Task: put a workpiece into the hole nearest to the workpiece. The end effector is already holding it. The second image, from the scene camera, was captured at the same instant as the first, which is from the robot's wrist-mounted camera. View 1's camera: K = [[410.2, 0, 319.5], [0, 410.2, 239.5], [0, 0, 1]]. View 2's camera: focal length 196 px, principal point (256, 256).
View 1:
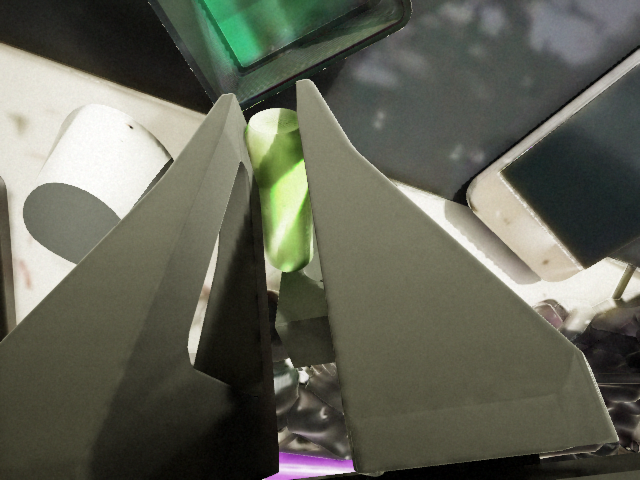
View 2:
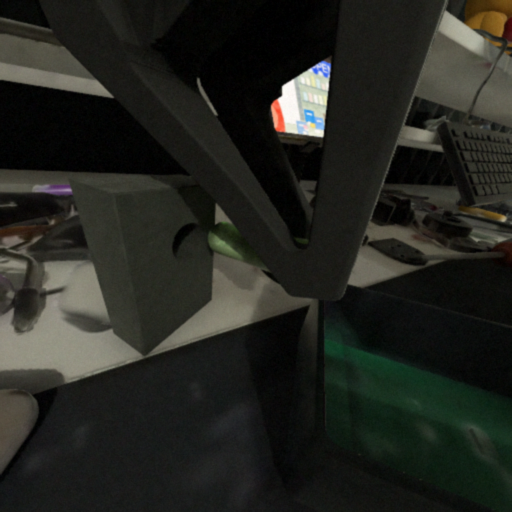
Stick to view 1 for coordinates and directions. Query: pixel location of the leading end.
(289, 260)

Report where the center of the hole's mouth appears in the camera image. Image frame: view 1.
(330, 264)

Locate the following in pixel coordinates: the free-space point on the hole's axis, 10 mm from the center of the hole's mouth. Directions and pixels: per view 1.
(322, 238)

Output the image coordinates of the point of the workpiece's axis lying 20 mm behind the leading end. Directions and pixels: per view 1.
(285, 212)

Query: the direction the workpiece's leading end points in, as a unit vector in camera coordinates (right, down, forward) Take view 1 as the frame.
[0.00, 0.68, 0.74]

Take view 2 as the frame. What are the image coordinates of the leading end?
(218, 236)

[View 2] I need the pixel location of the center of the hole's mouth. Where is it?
(189, 242)

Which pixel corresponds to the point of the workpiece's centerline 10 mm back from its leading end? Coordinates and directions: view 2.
(233, 240)

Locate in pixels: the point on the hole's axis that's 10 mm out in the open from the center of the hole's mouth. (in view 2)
(209, 250)

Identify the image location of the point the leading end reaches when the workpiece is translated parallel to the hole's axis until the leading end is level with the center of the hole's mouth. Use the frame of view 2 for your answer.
(208, 232)

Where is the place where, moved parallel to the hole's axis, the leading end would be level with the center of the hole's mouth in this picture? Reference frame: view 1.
(294, 272)

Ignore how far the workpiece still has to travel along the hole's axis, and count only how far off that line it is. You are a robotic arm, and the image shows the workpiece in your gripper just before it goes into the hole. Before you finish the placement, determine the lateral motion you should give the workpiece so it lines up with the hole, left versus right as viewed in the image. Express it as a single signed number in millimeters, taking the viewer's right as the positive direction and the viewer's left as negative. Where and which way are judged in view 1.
+11 mm

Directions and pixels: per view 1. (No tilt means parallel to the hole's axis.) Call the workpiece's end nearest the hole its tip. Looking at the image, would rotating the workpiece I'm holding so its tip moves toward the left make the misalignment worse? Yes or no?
Yes

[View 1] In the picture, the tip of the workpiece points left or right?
left

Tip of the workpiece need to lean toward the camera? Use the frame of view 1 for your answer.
Yes

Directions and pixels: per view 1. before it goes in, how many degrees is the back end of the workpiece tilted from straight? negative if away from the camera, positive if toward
+14°

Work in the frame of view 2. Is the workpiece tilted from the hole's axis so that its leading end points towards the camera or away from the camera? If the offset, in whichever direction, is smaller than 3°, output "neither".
away

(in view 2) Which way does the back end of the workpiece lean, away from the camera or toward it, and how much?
Toward the camera, 17 degrees.
